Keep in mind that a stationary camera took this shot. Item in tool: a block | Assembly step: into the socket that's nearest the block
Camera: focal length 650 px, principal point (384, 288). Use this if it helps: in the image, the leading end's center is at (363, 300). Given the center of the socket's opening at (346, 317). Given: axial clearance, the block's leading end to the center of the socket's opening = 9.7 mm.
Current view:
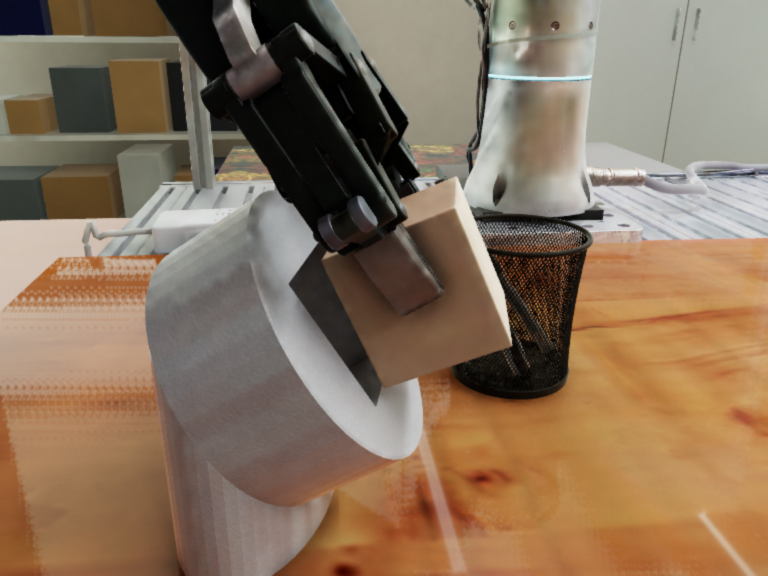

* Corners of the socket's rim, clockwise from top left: (320, 239), (392, 344), (376, 407), (288, 284)
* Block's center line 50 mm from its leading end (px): (465, 262)
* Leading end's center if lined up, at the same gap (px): (363, 308)
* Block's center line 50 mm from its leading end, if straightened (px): (457, 247)
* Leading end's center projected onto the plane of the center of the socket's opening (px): (345, 309)
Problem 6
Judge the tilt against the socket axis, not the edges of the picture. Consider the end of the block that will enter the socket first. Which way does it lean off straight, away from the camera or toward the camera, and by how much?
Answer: Toward the camera, 3.0°
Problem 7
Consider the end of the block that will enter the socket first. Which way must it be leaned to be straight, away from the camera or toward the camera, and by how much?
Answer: Away from the camera, 3.0°
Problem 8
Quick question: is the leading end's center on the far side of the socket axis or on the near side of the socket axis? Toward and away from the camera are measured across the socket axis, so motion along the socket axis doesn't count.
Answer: Far side
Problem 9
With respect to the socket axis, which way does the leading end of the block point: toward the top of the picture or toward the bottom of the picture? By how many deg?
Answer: Up, 8.3 deg
